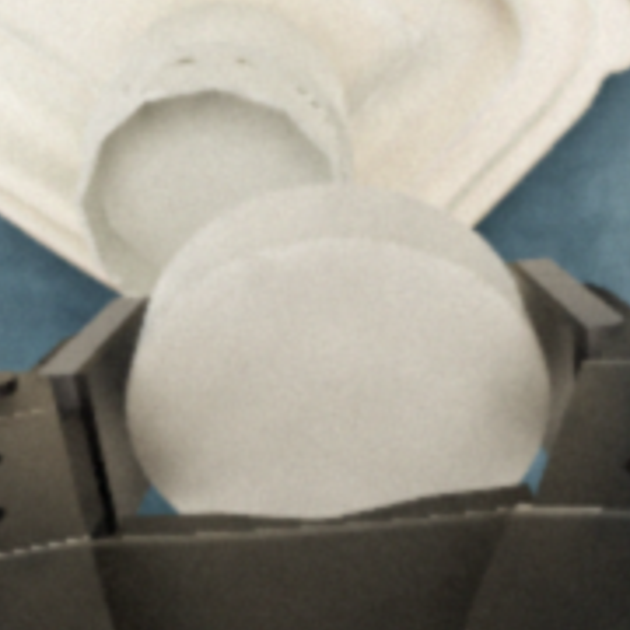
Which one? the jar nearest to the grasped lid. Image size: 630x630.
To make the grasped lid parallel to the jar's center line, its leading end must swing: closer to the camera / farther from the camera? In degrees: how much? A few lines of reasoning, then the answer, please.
If it were straight, the grasped lid would be seen about 39° from end-on
It's seen about 36° from end-on
Its back end leans 39 - 36 = 3° closer to the camera, so its leading end points farther from the camera
Answer: Closer, 3°

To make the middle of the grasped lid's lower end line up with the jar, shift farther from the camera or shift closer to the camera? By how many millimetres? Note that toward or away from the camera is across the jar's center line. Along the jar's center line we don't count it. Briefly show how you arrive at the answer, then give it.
Leading end at [335, 356], jar at [209, 212]
Gap along the axis ≈ 32.9 mm
Pushed straight on, it lands at [325, 237]
Its miss has a component of 19.6 px farther from the camera
Scale that way ≈ 5.07 px/mm
Offset = 19.6 / 5.07 = 3.9 mm
Answer: Closer, 3.9 mm

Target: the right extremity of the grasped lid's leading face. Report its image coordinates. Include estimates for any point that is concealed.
[521, 360]

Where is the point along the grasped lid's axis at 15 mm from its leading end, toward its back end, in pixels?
[339, 426]

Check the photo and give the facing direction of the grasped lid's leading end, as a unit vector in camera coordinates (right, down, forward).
[-0.06, -0.42, 0.90]

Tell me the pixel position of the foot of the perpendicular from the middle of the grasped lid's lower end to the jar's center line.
[191, 329]
